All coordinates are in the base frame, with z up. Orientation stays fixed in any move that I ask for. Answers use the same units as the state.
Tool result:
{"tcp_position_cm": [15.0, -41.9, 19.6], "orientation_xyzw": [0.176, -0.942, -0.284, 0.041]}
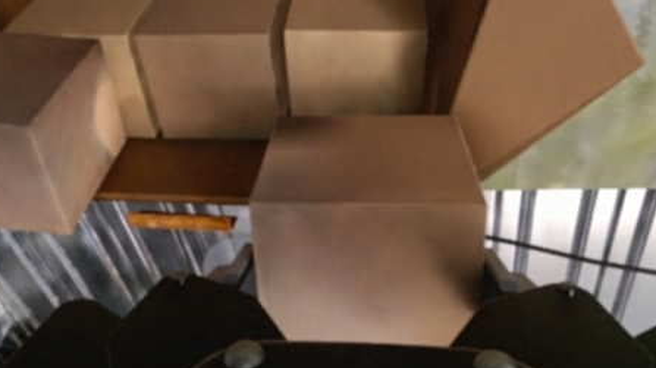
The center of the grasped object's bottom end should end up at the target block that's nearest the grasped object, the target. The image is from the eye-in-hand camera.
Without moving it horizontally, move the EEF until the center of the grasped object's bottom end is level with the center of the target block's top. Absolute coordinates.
[15.0, -41.9, 14.9]

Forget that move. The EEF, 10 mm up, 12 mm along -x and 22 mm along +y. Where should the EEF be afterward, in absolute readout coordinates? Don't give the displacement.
[13.8, -39.7, 20.6]
